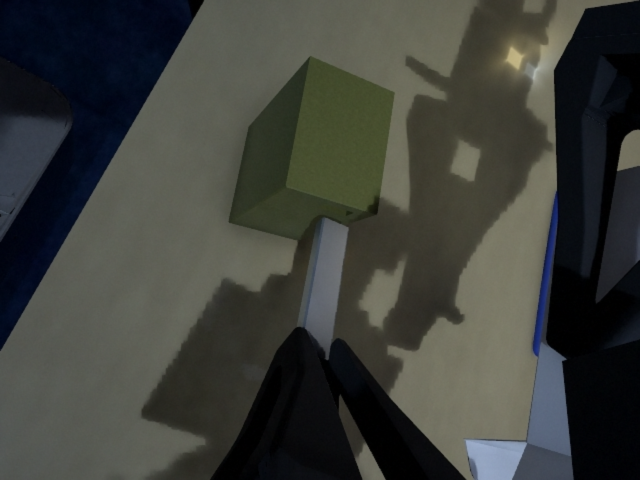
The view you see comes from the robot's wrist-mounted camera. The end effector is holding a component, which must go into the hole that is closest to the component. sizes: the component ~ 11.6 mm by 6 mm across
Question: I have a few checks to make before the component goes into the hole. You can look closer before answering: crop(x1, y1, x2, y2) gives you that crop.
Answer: crop(260, 160, 430, 330)
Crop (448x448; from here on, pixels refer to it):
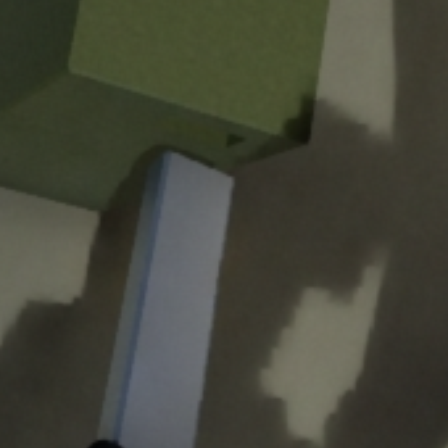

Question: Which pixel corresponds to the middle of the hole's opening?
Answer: [200, 132]

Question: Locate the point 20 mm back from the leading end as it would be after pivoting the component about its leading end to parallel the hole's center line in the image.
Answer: [170, 305]

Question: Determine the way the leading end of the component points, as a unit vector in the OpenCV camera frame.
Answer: [0.15, -0.84, 0.52]

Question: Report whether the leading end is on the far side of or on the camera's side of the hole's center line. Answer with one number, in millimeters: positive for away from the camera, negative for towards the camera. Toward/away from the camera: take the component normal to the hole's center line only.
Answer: -0.3

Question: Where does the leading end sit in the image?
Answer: [192, 173]

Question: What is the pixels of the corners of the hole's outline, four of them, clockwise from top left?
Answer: [150, 125], [172, 115], [249, 139], [226, 147]

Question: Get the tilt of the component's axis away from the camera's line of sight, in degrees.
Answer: 57°

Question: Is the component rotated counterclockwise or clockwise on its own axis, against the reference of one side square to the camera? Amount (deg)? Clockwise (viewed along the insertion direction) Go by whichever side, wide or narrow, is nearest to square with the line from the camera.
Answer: Clockwise, 23°

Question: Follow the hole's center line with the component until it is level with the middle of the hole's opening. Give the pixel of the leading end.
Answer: [199, 131]

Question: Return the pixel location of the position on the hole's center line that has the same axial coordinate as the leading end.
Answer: [193, 173]

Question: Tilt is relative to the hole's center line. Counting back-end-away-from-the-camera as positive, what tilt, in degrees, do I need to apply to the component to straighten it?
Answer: 19 degrees

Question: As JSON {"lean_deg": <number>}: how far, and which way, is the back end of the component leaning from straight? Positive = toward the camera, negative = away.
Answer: {"lean_deg": 19}

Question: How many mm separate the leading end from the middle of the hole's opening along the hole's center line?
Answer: 6.5 mm
